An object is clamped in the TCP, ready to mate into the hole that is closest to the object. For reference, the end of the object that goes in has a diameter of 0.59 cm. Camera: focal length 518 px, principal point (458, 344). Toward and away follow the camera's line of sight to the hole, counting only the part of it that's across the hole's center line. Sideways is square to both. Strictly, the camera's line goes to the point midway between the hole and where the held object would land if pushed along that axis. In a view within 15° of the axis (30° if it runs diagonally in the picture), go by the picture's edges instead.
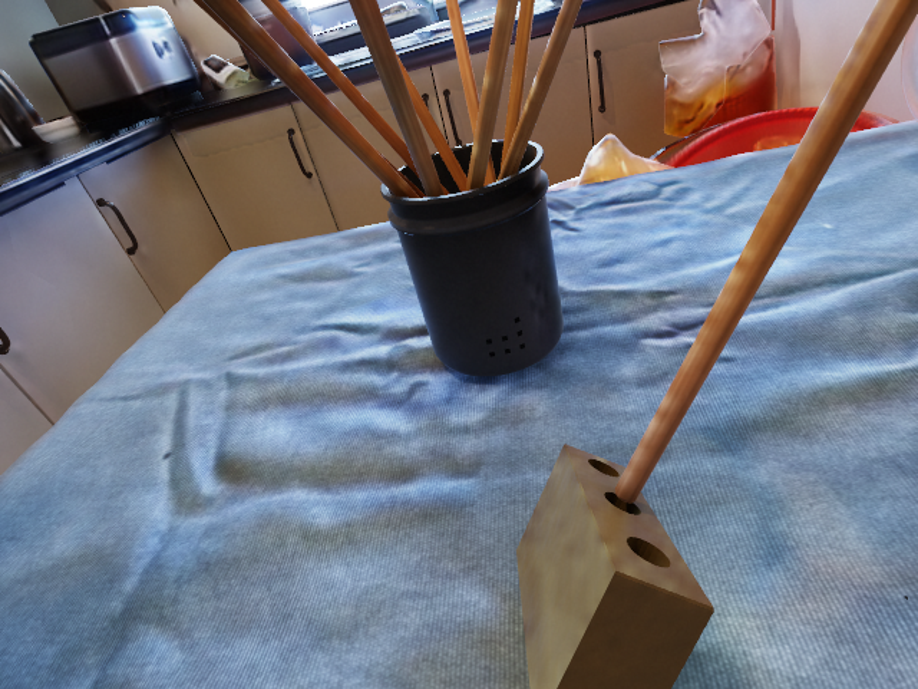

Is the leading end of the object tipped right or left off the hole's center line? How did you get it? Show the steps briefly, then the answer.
Leading end at (623, 498)
50 mm back along its center line: (721, 321)
If it were straight, that would be at (711, 317)
The difference has a component of 11.2 px right
At about 4.7 px/mm, that's 11.2 / 4.7 = 2.4 mm
Its back end leans asin(2.4 / 50) = 3° that way, so its leading end points left
=> Left
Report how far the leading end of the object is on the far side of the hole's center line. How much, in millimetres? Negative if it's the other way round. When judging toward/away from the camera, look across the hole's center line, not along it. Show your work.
Leading end at (623, 498), hole at (622, 503)
Gap along the axis ≈ 0.9 mm
Pushed straight in, it lands at (621, 501)
Its miss has a component of 1.3 px to the far side
Scale that way ≈ 1.3 px/mm
Offset = 1.3 / 1.3 = 1.0 mm
=> 1.0
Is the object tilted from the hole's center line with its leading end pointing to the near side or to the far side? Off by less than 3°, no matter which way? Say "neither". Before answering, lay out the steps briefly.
If it were straight, the object would be seen about 71° from end-on
It's seen about 67° from end-on
Its back end leans 71 - 67 = 4° to the near side, so its leading end points to the far side
=> Far side
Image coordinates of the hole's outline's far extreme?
(625, 497)
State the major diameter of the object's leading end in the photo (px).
24
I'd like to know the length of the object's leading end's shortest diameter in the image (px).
9
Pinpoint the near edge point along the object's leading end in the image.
(621, 502)
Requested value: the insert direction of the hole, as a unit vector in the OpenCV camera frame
[-0.36, 0.91, 0.19]
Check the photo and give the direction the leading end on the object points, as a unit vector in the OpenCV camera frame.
[-0.36, 0.89, 0.28]
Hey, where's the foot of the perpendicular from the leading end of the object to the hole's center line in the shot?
(623, 500)
